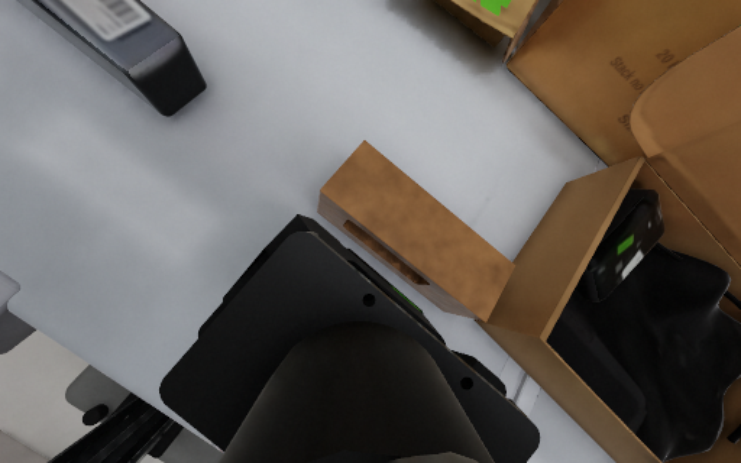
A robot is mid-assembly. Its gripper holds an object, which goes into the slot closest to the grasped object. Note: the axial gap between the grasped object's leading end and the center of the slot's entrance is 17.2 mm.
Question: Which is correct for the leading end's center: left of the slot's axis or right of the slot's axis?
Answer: right
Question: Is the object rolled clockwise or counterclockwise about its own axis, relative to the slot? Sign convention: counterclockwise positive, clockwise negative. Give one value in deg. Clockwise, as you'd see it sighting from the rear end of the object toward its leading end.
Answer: 2
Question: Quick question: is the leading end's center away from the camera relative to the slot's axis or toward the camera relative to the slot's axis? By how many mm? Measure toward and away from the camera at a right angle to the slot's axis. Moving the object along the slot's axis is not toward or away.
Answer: Unclear from this view: somewhere between 18.0 mm toward and 0.0 mm. A closer look or another angle would help.
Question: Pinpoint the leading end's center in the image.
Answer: (383, 279)
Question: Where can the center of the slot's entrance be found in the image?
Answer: (384, 254)
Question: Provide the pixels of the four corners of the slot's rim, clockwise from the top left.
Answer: (347, 218), (432, 285), (415, 284), (342, 226)
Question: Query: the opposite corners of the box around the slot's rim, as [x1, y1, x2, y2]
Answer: [342, 218, 432, 285]
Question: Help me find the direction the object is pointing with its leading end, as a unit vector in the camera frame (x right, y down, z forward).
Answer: [0.62, -0.73, 0.29]
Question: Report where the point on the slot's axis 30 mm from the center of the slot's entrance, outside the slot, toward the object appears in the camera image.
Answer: (361, 287)
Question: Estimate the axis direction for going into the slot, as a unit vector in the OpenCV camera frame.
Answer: [0.58, -0.76, 0.29]
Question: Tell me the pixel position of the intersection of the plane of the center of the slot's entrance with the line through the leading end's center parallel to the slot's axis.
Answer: (396, 260)
